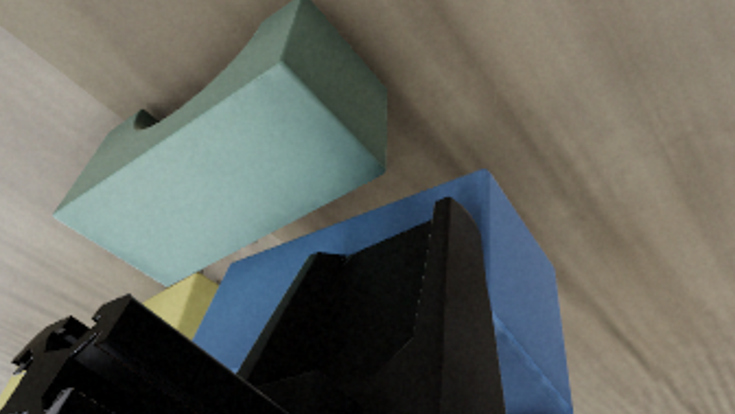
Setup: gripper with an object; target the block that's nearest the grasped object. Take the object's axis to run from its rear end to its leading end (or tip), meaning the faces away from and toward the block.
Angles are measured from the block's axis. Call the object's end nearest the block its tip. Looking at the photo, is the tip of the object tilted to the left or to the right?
To the right.
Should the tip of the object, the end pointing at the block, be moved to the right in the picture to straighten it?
No
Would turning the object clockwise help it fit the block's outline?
No.
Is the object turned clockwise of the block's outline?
Yes.
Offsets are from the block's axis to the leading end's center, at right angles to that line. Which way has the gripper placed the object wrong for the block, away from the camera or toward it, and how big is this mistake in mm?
Away from the camera, 6.9 mm.
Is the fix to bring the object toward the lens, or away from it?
Toward the lens, 6.9 mm.
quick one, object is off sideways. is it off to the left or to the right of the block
to the right
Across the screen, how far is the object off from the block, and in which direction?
34.8 mm to the right
